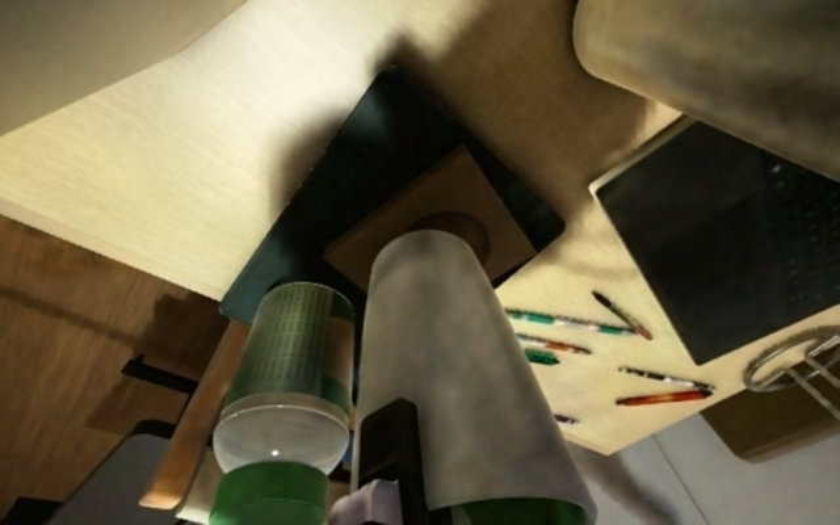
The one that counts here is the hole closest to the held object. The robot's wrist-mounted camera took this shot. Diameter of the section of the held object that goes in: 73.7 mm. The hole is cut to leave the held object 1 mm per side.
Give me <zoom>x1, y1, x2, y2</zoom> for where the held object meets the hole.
<zoom>190, 80, 630, 520</zoom>
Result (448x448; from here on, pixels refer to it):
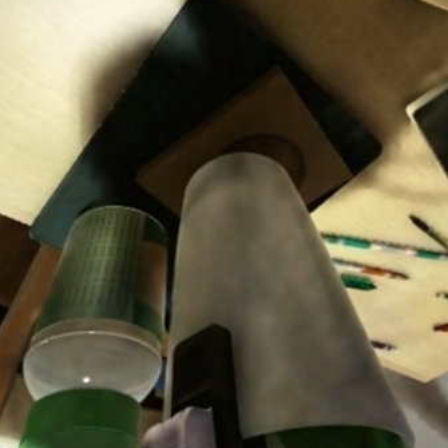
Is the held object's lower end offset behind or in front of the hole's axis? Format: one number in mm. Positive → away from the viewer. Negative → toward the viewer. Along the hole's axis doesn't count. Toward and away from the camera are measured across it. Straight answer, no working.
-14
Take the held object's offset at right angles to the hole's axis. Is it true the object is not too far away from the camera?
Yes
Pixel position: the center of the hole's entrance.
(258, 176)
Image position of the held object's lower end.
(238, 195)
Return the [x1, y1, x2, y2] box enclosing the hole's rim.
[210, 133, 306, 212]
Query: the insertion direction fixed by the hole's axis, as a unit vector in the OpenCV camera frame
[-0.11, -0.61, 0.79]
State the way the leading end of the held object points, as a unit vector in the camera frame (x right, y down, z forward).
[-0.10, -0.60, 0.80]
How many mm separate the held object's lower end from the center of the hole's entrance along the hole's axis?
34 mm
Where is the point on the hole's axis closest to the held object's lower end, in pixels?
(266, 204)
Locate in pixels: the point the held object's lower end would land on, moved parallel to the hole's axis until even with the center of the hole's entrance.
(233, 167)
